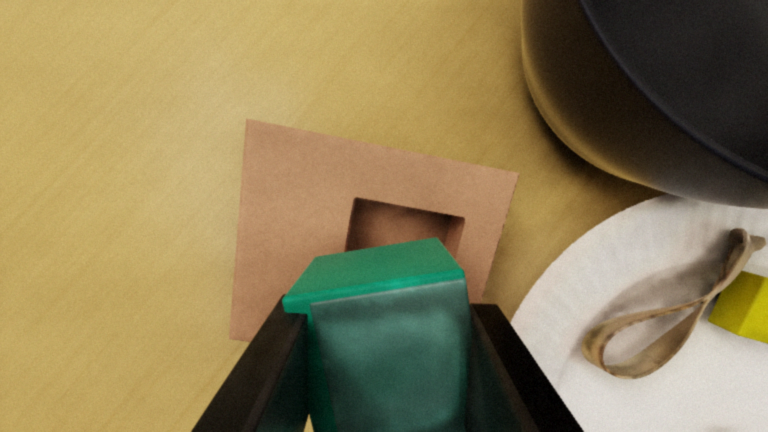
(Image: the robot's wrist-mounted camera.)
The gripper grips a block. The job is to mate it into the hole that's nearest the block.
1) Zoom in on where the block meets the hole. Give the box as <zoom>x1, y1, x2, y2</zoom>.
<zoom>290, 152, 570, 432</zoom>
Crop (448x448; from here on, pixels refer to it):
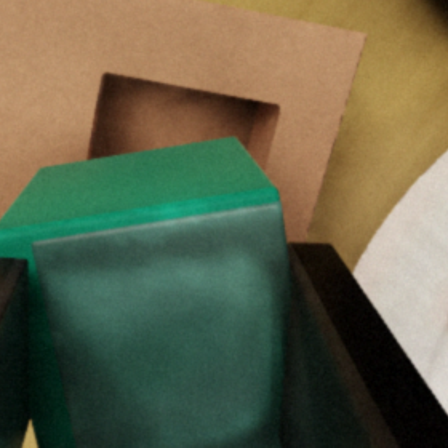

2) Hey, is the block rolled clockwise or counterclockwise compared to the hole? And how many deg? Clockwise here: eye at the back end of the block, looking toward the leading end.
20° counterclockwise

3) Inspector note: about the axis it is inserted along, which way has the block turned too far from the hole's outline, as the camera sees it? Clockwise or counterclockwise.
counterclockwise

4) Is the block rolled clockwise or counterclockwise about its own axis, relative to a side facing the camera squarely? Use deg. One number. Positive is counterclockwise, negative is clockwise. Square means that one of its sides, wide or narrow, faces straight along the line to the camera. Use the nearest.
+8

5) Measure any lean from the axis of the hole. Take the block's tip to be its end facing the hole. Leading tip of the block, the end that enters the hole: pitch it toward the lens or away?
Toward the lens

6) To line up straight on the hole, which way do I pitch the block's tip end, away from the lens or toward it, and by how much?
Toward the lens, 4°

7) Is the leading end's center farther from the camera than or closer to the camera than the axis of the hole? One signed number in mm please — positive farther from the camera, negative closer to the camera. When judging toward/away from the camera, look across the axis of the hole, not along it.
+5
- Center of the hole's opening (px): (174, 176)
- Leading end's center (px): (154, 247)
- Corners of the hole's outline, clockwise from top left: (101, 71), (283, 105), (238, 270), (72, 242)
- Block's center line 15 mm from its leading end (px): (155, 299)
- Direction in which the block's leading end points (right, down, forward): [0.00, -0.16, 0.99]
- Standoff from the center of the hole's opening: 18 mm
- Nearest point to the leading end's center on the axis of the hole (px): (181, 218)
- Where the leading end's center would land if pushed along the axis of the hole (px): (151, 200)
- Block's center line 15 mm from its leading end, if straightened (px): (157, 306)
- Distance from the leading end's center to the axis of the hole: 7 mm
